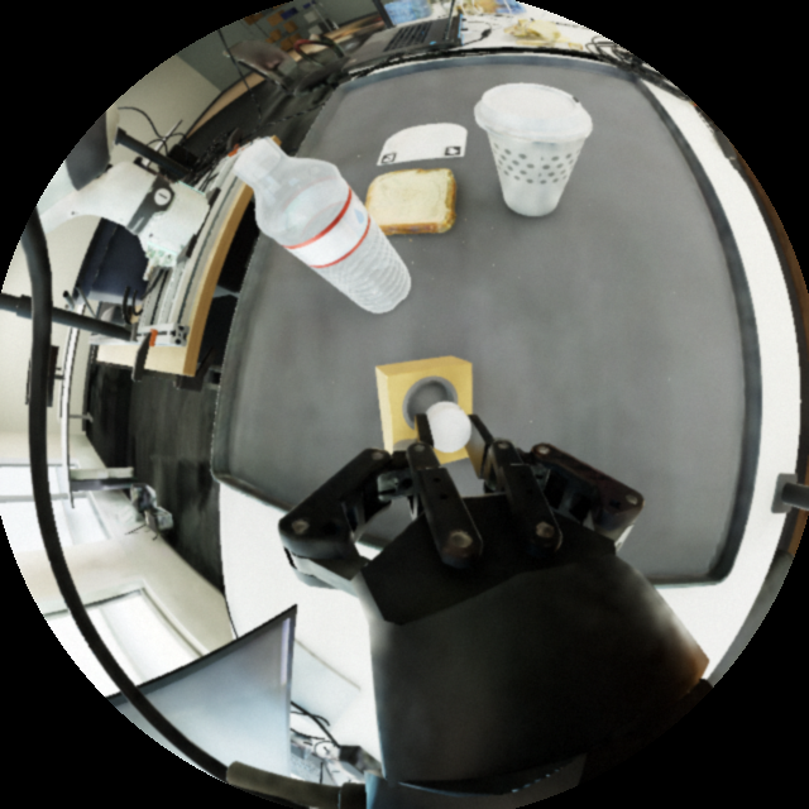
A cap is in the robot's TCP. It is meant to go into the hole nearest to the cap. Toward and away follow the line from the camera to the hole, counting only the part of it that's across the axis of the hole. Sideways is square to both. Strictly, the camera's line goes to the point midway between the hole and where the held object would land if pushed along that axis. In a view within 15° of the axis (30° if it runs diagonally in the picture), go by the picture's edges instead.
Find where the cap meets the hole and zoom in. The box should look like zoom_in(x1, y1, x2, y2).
zoom_in(390, 350, 520, 480)
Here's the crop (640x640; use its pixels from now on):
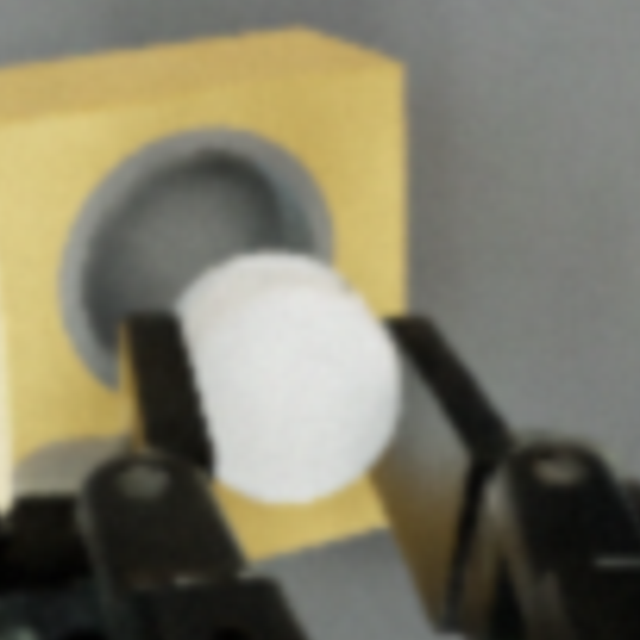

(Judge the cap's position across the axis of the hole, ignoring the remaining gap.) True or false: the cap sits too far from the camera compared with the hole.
True

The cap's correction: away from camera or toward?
Toward the camera.

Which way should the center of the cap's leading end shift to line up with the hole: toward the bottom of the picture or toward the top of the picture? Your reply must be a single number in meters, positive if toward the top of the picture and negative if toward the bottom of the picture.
0.0033

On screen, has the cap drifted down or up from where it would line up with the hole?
Down

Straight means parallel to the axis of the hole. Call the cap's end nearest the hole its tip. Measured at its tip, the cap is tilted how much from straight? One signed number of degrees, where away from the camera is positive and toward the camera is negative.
+16°
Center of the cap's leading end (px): (268, 361)
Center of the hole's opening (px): (202, 272)
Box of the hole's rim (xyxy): [82, 150, 314, 388]
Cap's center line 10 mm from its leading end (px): (284, 383)
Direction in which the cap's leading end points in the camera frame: [-0.05, -0.20, 0.98]
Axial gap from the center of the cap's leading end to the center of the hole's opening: 0.0144 m
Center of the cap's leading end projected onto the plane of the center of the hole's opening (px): (221, 321)
